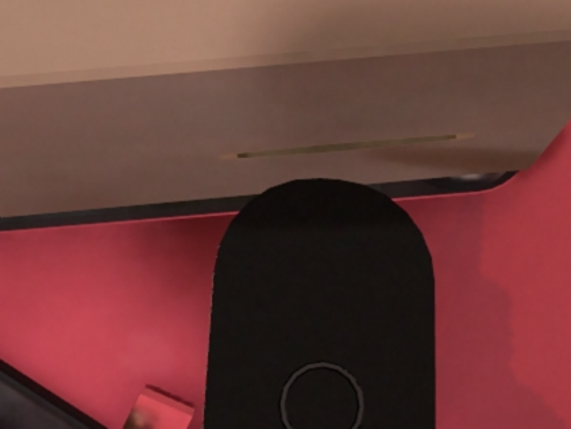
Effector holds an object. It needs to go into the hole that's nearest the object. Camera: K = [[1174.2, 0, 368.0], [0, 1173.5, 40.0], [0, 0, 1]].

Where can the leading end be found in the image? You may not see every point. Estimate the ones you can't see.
(328, 180)

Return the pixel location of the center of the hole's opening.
(348, 146)

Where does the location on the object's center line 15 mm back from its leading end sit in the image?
(322, 369)

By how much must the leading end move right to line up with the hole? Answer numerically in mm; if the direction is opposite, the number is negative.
2

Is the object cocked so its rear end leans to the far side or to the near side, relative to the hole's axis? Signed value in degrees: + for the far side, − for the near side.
-6

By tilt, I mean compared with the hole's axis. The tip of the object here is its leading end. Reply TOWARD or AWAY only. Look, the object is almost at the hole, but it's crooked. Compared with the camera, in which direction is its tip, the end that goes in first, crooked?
AWAY

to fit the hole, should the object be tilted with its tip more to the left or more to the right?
left

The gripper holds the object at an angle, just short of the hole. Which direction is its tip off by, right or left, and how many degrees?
Right, 7 degrees

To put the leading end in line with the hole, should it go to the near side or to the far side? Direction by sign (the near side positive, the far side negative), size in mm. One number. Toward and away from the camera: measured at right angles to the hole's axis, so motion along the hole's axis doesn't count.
-4

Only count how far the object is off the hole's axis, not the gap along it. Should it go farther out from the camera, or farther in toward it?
Farther out from the camera, 4 mm.

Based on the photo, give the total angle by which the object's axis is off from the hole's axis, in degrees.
9°
